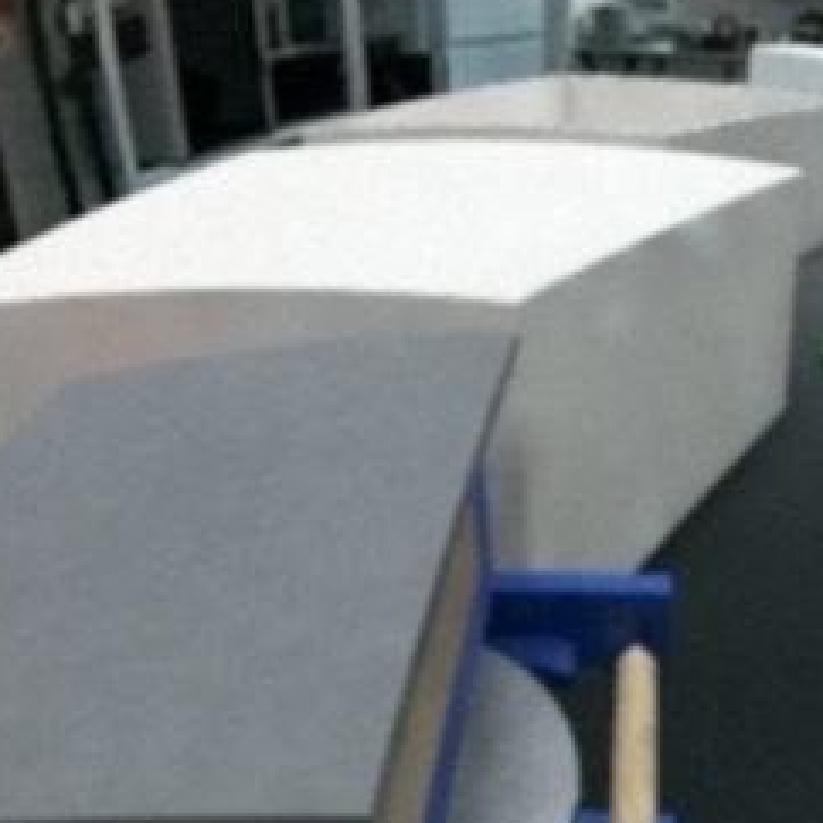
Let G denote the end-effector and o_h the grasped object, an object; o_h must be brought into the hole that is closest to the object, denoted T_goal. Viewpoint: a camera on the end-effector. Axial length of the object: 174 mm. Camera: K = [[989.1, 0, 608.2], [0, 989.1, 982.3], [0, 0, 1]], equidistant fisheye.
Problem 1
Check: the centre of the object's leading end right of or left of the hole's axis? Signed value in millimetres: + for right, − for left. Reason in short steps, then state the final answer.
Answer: Leading end at [636, 652], hole at [623, 630]
Gap along the axis ≈ 13.9 mm
Pushed straight in, it lands at [638, 615]
Its miss has a component of 13.6 px right
Scale that way ≈ 4.24 px/mm
Offset = 13.6 / 4.24 = 3.2 mm
So: +3.2
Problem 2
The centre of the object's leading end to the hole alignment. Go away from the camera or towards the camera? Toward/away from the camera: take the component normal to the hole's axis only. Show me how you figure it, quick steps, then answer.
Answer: Leading end at [636, 652], hole at [623, 630]
Gap along the axis ≈ 13.9 mm
Pushed straight in, it lands at [638, 615]
Its miss has a component of 14.6 px towards the camera
Scale that way ≈ 3.31 px/mm
Offset = 14.6 / 3.31 = 4.4 mm
So: away
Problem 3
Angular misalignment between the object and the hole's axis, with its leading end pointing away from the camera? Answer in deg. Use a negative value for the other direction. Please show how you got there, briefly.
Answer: If it were straight, the object would be seen about 39° from end-on
It's seen about 32° from end-on
Its back end leans 39 - 32 = 7° towards the camera, so its leading end points away from the camera
So: +7
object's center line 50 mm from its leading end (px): [633, 794]
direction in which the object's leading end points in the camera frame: [0.03, -0.78, 0.63]
